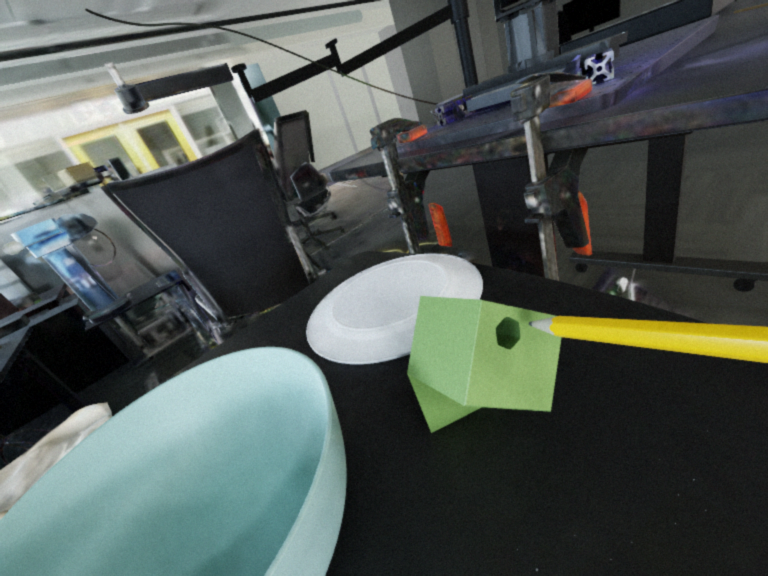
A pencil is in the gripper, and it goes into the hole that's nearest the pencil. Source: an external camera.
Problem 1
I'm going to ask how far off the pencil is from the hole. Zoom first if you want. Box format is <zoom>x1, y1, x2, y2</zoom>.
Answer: <zoom>470, 250, 610, 390</zoom>
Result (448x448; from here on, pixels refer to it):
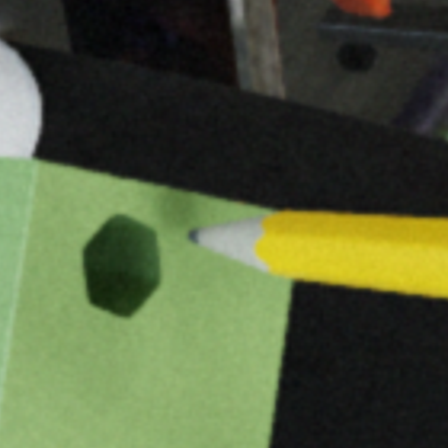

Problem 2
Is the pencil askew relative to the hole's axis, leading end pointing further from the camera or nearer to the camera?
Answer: Further

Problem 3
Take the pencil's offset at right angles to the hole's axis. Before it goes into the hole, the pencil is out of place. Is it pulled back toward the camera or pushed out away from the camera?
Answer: Pushed out

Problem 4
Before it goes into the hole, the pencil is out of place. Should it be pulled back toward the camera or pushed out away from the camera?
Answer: Pulled back

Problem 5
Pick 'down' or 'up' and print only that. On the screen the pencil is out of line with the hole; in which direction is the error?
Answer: up

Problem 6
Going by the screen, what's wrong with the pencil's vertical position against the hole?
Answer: It's high

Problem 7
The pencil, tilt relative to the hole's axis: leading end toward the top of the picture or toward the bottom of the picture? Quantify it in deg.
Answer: 2 degrees down

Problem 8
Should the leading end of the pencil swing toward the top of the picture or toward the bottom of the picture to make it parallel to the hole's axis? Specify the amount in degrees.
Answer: 2 degrees up

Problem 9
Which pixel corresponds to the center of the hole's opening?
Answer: (122, 265)

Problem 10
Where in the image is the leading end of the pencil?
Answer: (190, 235)

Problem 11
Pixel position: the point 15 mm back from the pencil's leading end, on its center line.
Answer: (286, 244)

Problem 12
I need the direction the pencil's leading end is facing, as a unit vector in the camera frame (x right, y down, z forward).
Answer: [-0.31, 0.04, 0.95]

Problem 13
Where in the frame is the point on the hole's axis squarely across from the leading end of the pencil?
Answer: (147, 270)

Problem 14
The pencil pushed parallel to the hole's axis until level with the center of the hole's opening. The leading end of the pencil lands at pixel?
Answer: (165, 232)

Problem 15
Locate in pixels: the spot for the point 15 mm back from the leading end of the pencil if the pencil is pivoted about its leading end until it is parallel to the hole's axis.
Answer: (292, 249)

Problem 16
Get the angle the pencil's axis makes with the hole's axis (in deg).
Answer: 4
